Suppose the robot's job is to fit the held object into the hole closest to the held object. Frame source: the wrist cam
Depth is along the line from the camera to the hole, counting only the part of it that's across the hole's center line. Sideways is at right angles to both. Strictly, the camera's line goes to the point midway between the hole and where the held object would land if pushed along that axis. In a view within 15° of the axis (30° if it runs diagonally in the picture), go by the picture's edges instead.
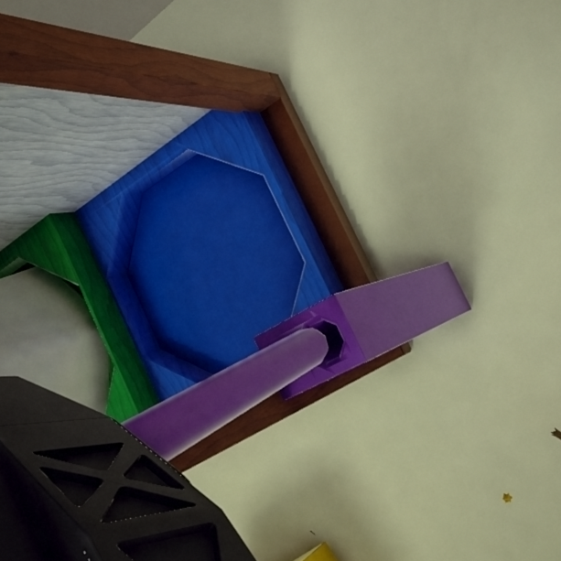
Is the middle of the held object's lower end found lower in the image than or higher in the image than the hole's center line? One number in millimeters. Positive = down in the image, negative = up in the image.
-0.3
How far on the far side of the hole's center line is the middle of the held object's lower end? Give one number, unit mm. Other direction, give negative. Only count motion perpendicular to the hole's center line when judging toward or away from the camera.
-6.6
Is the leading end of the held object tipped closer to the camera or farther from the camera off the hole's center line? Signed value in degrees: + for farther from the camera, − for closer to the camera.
+2
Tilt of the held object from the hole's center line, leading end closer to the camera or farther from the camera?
farther
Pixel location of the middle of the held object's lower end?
(315, 343)
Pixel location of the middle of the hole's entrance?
(321, 342)
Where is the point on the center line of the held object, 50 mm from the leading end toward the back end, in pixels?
(206, 406)
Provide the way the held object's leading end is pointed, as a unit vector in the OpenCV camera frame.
[0.40, -0.18, 0.90]
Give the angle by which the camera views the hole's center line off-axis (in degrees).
31 degrees
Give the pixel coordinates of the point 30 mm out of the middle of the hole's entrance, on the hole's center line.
(262, 365)
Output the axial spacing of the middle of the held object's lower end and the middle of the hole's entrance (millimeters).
14.3 mm
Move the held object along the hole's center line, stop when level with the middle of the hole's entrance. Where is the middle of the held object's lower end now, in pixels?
(341, 333)
